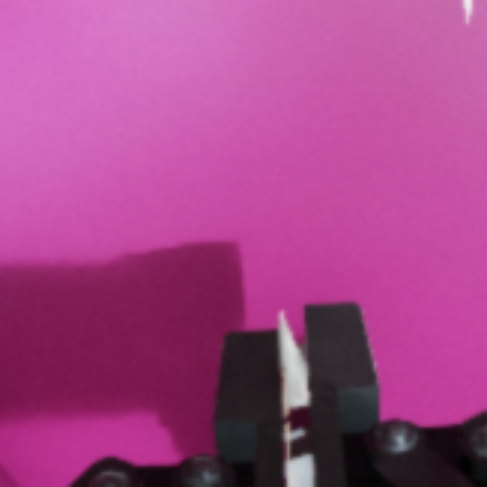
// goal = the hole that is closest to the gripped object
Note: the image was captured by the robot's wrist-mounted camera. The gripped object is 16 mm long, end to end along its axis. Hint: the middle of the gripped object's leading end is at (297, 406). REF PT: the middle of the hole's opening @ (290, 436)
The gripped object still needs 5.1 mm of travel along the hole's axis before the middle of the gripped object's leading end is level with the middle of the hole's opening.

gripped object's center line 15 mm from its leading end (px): (282, 315)
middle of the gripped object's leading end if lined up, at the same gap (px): (276, 408)
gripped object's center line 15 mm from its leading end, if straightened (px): (253, 318)
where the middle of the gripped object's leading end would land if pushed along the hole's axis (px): (311, 434)

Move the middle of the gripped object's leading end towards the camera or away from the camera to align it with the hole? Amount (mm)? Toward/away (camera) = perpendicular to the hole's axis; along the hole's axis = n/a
away, 2.1 mm

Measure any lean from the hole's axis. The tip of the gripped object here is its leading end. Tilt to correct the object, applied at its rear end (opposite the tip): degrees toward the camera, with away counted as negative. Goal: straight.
-8°

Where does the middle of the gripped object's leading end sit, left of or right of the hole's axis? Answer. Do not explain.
right

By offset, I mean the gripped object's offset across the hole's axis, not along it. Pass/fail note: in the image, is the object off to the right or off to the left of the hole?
Off to the right

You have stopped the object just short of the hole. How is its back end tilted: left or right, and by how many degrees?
Right, 13°
